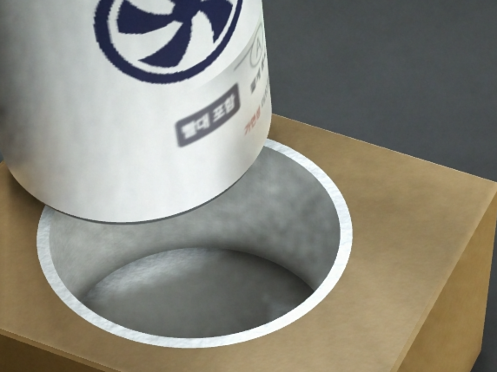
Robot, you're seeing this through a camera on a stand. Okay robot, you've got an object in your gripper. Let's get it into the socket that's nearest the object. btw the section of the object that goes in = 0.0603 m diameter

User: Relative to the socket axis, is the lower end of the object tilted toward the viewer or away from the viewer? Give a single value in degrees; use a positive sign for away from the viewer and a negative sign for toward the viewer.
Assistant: 6

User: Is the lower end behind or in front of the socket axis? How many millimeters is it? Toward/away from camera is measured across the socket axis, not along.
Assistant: 25.3 mm behind

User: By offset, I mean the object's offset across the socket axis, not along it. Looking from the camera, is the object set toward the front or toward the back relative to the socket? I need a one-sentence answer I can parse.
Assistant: It is set toward the back.

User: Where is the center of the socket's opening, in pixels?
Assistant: [195, 231]

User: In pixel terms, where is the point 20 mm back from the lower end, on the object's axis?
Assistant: [125, 62]

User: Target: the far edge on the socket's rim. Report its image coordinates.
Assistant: [188, 135]

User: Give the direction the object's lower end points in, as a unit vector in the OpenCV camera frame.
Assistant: [0.04, 0.62, 0.78]

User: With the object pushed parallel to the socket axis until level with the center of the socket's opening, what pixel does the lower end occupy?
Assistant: [138, 155]

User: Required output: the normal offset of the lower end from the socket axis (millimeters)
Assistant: 27.8
